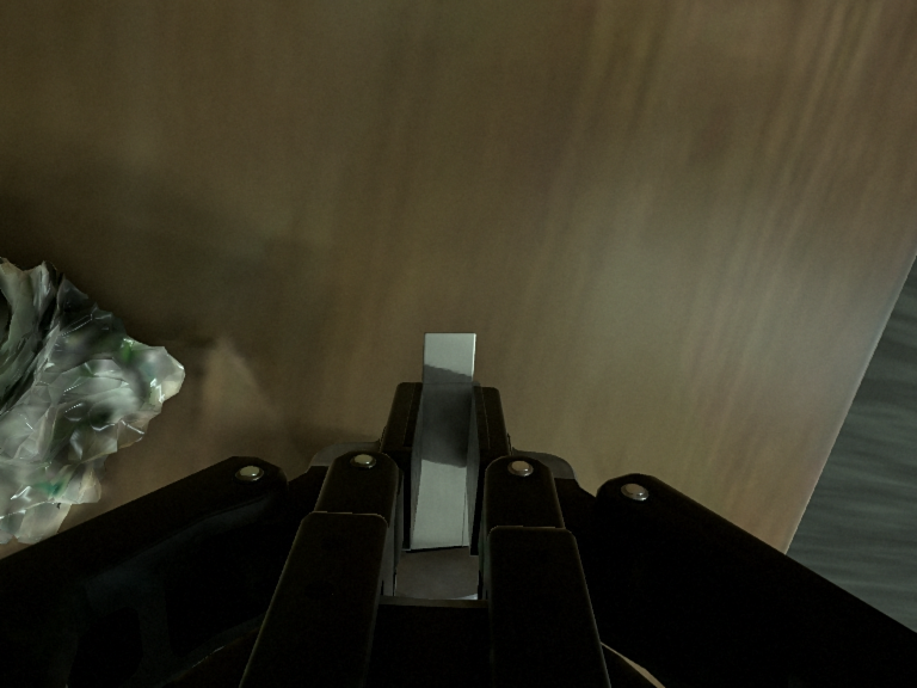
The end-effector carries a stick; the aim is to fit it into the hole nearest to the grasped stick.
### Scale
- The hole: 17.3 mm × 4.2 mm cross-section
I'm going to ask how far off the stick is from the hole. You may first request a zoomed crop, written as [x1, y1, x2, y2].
[270, 310, 540, 580]
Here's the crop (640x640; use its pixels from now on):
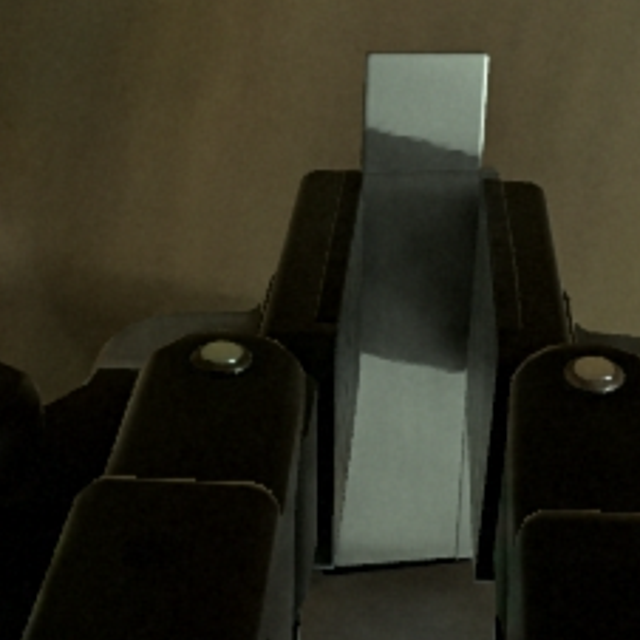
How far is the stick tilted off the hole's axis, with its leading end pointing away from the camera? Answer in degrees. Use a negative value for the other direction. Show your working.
Leading end at [400, 557]
50 mm back along its center line: [425, 107]
If it were straight, that would be at [422, 115]
The difference has a component of 9.4 px further from the camera
At about 3.51 px/mm, that's 9.4 / 3.51 = 2.7 mm
Its rear end leans asin(2.7 / 50) = 3° that way, so its leading end points nearer to the camera
Final answer: -3
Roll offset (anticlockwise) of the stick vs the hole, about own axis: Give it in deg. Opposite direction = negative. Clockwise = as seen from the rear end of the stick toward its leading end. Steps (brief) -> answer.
Across its leading end, its midline runs from [329, 562] to [470, 552]
Matched to the hole, that would run from [330, 564] to [470, 550]
So it's rolled about 2° clockwise
Final answer: -2
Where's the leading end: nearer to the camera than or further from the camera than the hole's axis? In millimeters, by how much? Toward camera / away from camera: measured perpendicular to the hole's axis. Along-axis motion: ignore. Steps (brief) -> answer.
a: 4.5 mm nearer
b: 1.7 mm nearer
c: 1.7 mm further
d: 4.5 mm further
Leading end at [400, 557], hole at [397, 557]
Gap along the axis ≈ 3.2 mm
Pushed straight in, it lands at [399, 582]
Its miss has a component of 25.6 px nearer to the camera
Scale that way ≈ 5.67 px/mm
Offset = 25.6 / 5.67 = 4.5 mm
Final answer: a
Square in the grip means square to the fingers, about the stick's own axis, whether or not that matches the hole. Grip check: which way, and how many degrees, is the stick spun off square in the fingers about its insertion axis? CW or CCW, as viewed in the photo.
CCW 13°
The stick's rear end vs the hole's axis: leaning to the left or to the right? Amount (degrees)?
0°
